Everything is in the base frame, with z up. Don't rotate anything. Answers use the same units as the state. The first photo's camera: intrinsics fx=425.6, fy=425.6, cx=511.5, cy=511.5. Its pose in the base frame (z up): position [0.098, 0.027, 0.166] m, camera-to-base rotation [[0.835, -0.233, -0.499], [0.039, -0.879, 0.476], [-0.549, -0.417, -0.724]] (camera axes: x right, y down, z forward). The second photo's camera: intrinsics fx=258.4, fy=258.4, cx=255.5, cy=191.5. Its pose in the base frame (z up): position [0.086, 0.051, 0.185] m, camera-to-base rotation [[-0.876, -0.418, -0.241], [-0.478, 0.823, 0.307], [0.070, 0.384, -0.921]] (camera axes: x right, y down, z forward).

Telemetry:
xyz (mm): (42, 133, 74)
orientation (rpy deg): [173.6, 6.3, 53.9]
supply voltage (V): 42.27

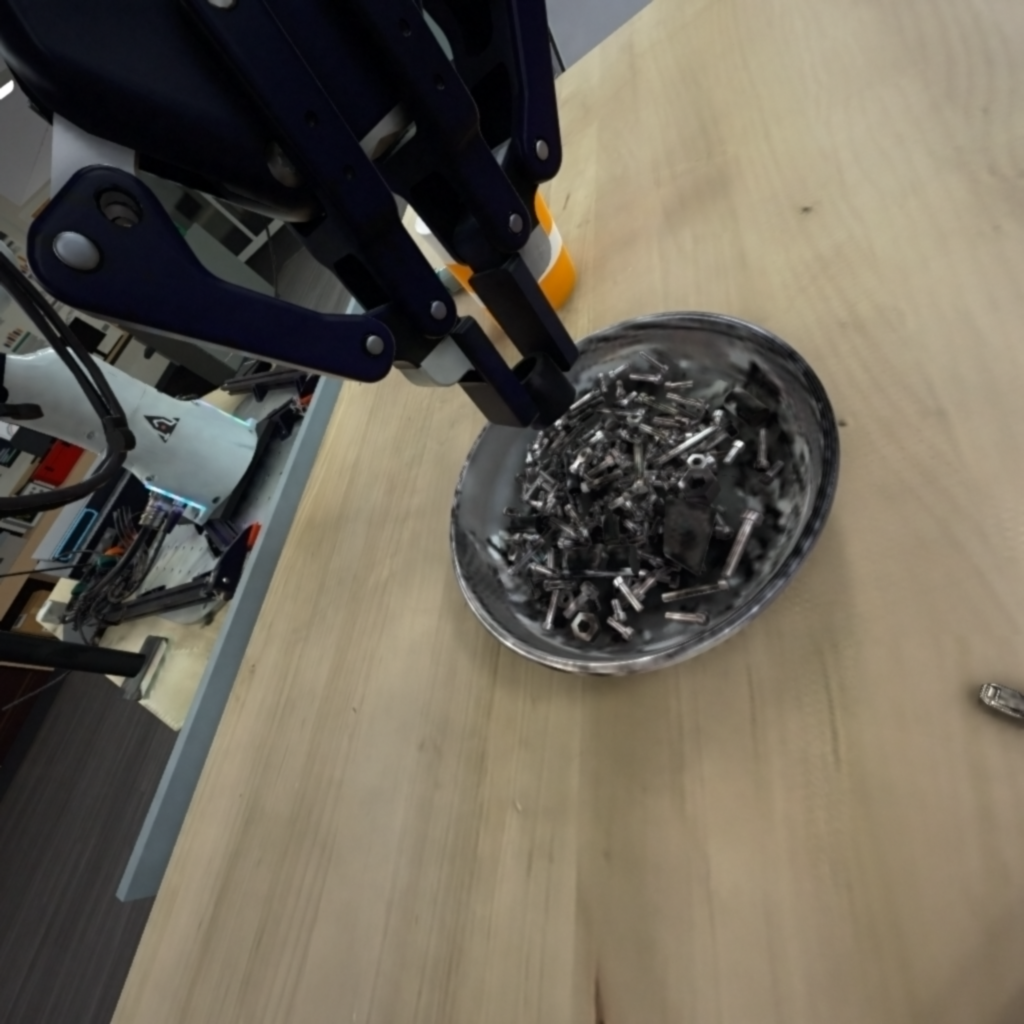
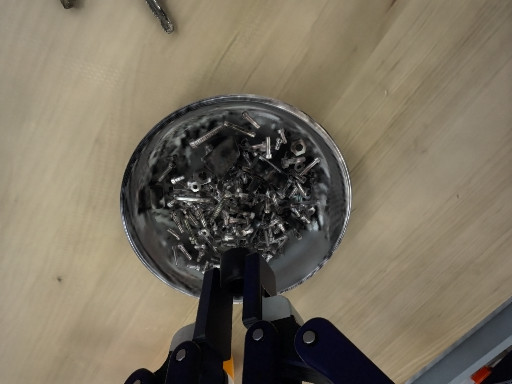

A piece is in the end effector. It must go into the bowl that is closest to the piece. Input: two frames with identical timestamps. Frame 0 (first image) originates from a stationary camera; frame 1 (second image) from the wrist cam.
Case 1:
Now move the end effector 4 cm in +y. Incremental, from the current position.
(0, 40, 0)
